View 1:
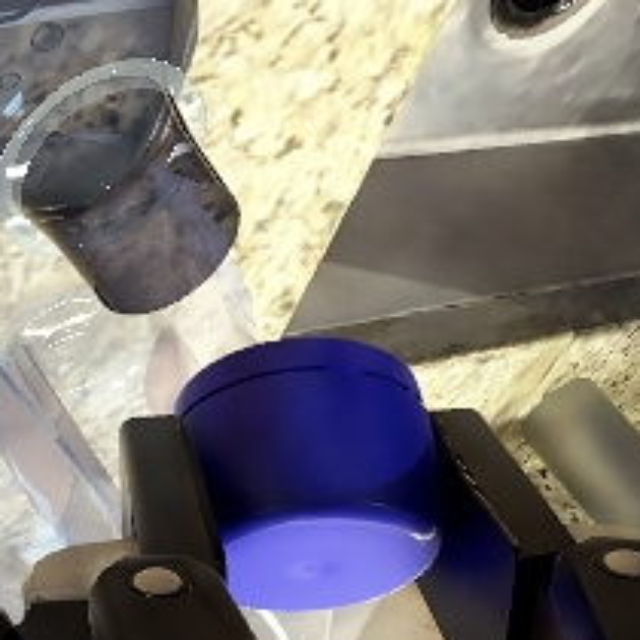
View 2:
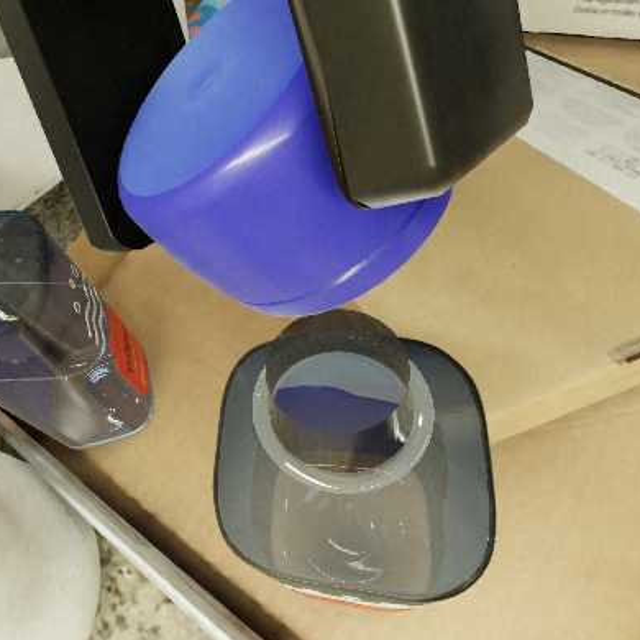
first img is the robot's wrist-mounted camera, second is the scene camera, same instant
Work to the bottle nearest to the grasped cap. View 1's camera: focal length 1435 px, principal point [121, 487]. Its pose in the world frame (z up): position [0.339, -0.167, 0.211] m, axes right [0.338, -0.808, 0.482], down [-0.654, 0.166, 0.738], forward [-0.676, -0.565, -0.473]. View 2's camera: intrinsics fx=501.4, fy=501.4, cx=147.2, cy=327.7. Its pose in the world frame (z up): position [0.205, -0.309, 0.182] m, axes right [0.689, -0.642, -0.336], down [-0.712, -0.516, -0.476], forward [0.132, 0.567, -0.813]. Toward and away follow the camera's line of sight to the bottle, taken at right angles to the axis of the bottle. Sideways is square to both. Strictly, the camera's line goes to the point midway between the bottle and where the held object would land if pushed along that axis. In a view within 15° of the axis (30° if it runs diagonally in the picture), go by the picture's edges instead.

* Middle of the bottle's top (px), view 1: [168, 251]
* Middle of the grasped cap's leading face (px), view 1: [294, 400]
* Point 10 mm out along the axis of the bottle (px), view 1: [207, 302]
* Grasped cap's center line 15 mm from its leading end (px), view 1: [307, 514]
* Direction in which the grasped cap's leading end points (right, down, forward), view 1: [-0.04, -0.89, 0.46]
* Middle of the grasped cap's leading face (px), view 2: [326, 211]
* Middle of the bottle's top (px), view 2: [334, 367]
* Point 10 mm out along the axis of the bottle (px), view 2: [331, 340]
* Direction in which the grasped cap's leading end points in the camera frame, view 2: [0.72, 0.43, 0.55]
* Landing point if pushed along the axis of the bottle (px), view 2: [335, 335]
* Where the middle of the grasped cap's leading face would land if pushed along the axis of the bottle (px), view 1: [161, 225]
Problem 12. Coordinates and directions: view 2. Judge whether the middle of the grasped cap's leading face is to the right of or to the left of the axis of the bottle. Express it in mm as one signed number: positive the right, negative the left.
1
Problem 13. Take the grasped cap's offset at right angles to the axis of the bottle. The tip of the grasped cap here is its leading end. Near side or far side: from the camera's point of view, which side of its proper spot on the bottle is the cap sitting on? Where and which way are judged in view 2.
Far side
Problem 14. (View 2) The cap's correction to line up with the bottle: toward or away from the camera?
Toward
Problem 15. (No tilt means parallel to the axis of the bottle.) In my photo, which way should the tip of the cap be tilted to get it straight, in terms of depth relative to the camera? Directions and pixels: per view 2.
Away from the camera
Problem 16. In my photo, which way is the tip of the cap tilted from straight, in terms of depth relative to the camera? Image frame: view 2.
Toward the camera
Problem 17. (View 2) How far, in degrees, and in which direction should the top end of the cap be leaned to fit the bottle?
27° to the right
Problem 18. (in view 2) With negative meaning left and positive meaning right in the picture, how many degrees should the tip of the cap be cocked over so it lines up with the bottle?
-27°
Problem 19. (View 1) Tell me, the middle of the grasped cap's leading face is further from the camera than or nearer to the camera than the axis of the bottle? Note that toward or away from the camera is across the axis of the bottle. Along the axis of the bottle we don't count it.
Nearer
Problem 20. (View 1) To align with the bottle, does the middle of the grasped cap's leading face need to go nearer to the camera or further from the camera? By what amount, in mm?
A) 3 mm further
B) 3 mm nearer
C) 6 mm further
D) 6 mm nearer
C
